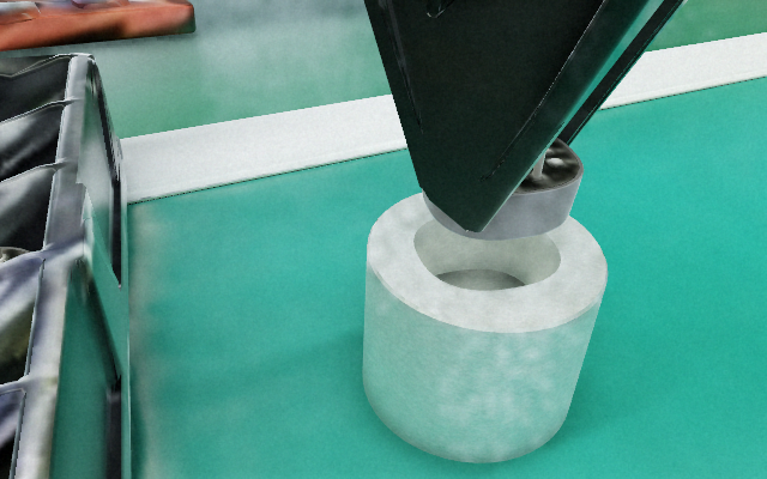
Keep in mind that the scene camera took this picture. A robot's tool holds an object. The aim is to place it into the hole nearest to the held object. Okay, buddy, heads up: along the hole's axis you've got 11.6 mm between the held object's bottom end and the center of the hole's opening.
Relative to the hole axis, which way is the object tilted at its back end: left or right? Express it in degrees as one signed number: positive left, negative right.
-1

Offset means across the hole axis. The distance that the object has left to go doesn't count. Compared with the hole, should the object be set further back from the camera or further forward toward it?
Further back

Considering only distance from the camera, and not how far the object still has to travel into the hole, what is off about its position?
It is too close to the camera
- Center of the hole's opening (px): (486, 247)
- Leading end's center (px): (494, 204)
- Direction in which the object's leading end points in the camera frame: [-0.05, 0.80, 0.59]
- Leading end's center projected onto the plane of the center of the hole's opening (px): (486, 254)
